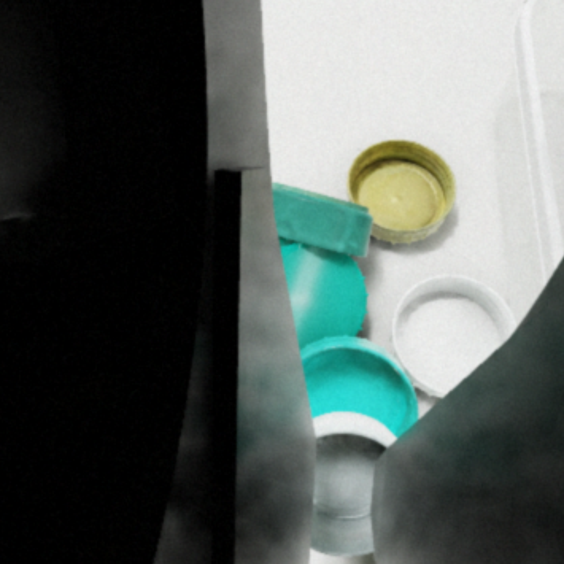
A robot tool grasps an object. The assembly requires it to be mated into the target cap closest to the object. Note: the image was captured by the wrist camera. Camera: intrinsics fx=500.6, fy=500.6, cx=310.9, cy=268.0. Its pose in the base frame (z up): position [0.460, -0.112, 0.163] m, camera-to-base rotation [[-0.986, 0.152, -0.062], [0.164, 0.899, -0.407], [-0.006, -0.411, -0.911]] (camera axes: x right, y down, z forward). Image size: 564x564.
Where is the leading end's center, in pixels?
(344, 464)
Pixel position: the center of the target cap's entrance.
(343, 417)
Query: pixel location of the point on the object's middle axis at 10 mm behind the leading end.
(343, 495)
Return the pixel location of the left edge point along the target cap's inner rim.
(271, 415)
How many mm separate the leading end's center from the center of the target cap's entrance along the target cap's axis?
29.5 mm
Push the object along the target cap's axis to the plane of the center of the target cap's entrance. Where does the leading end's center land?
(344, 400)
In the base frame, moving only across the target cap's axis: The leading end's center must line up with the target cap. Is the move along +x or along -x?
+x
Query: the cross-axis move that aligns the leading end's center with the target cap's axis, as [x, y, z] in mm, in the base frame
[0.8, 3.9, -3.0]
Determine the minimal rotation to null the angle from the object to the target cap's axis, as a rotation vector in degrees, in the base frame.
[0, 0, 0]
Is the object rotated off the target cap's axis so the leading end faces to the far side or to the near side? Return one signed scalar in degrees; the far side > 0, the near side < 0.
0
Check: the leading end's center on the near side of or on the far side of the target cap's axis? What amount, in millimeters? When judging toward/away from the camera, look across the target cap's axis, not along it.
5.0 mm to the near side
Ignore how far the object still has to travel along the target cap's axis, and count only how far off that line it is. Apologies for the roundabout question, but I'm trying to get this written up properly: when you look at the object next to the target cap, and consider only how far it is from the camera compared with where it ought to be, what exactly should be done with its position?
Move it farther from the camera
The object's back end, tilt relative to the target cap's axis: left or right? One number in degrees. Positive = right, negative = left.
0
